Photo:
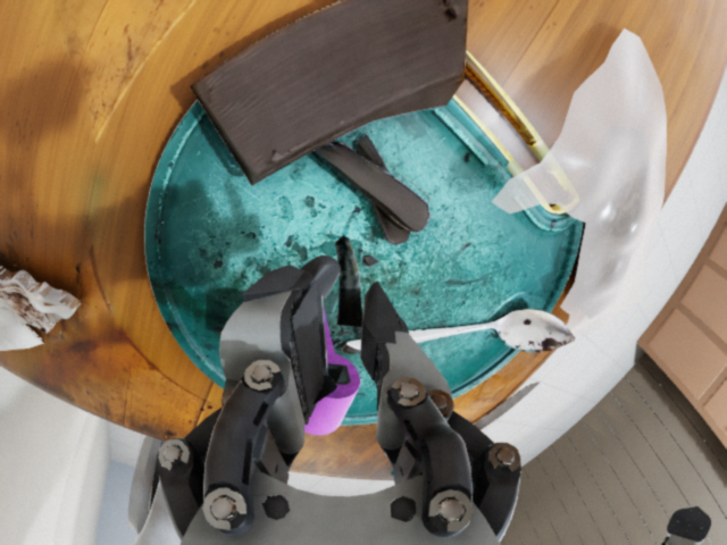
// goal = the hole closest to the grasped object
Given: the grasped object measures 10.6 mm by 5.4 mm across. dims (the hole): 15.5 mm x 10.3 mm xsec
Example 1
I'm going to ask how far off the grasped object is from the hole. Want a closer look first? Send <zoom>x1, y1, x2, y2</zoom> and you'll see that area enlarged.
<zoom>240, 220, 450, 430</zoom>
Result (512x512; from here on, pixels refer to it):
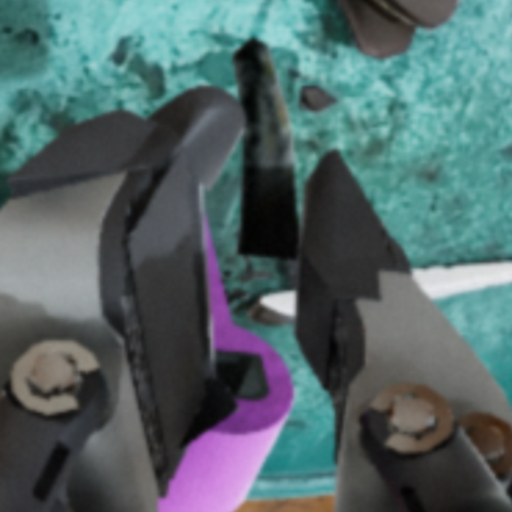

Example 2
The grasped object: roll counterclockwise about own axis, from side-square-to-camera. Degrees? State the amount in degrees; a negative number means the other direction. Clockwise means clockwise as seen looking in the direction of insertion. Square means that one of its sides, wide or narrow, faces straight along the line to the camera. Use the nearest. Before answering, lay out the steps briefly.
Across its leading end, its midline runs from [237, 249] to [300, 252]
Square to the camera, that would run from [237, 253] to [300, 249]
So it's rolled about 9° clockwise
Answer: -9

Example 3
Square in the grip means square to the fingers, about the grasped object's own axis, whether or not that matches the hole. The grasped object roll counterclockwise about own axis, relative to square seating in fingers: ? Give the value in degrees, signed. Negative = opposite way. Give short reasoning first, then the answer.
Across its leading end, its midline runs from [237, 249] to [300, 252]
Square in the fingers, that would run from [237, 252] to [300, 250]
So it's rolled about 6° clockwise
Answer: -6

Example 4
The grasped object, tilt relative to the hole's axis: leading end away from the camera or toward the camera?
away

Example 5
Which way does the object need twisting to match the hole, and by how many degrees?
Counterclockwise, 16°

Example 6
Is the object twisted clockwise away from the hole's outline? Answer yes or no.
Yes

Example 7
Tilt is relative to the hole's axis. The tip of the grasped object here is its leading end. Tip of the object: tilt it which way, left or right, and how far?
18° to the left
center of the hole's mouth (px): [219, 373]
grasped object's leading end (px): [268, 251]
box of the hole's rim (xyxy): [178, 350, 260, 395]
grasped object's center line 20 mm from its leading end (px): [262, 155]
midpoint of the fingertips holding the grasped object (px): [267, 191]
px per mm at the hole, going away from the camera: 3.7
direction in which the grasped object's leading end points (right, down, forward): [0.02, 0.82, 0.57]
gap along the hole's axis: 30.4 mm
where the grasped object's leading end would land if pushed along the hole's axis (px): [220, 371]
